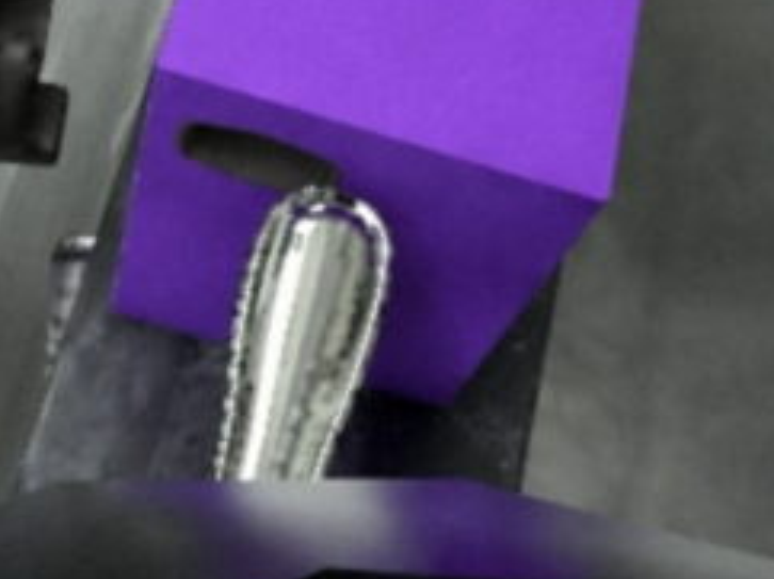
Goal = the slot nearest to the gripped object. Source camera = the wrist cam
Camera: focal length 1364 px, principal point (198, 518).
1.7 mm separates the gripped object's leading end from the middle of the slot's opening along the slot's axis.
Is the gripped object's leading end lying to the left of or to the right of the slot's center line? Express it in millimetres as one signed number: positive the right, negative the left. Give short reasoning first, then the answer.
Leading end at (337, 195), slot at (258, 159)
Gap along the axis ≈ 1.7 mm
Pushed straight in, it lands at (339, 185)
Its miss has a component of 85.1 px to the right
Scale that way ≈ 7.07 px/mm
Offset = 85.1 / 7.07 = 12.0 mm
So: 12.0
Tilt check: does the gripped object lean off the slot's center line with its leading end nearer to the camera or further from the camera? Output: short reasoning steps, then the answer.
Leading end at (337, 195)
30 mm back along its center line: (287, 391)
If it were straight, that would be at (292, 380)
The difference has a component of 13.5 px further from the camera
At about 3.41 px/mm, that's 13.5 / 3.41 = 4.0 mm
Its tail end leans asin(4.0 / 30) = 8° that way, so its leading end points nearer to the camera
So: Nearer
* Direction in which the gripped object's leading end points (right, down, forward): [0.25, -0.94, 0.23]
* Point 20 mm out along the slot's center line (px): (225, 279)
